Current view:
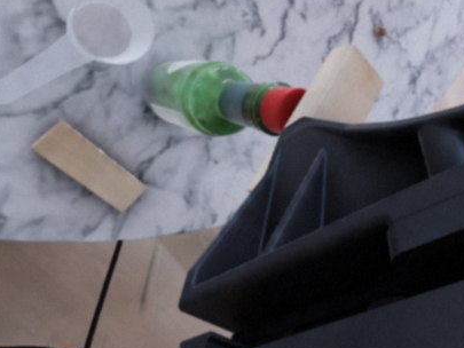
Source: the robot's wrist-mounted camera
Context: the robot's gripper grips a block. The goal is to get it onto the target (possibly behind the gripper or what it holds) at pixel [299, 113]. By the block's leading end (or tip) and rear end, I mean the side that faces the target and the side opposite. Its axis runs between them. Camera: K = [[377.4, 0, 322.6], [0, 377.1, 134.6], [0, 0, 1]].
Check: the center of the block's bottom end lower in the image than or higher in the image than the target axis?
Lower
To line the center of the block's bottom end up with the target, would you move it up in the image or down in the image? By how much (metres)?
Up, 0.0068 m
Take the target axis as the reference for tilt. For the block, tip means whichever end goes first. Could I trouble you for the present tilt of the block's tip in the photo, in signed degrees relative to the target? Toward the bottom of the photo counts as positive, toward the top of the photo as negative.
+9.5°
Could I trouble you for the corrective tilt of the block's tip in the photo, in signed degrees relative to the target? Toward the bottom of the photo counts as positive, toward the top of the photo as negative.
-9.5°
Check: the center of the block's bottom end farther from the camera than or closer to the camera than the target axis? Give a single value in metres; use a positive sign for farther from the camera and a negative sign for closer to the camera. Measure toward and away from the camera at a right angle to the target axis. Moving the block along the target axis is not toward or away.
-0.0004
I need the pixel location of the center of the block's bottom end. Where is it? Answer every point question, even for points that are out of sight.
(311, 131)
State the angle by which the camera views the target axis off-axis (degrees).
35.7 degrees
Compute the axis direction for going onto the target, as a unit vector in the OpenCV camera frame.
[-0.63, -0.14, 0.77]
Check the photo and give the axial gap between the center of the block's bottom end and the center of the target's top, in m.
0.0119 m
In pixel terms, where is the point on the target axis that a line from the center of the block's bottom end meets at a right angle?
(314, 115)
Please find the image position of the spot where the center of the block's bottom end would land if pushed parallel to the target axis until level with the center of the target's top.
(295, 127)
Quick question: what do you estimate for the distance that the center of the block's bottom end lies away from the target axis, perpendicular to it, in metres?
0.0068 m
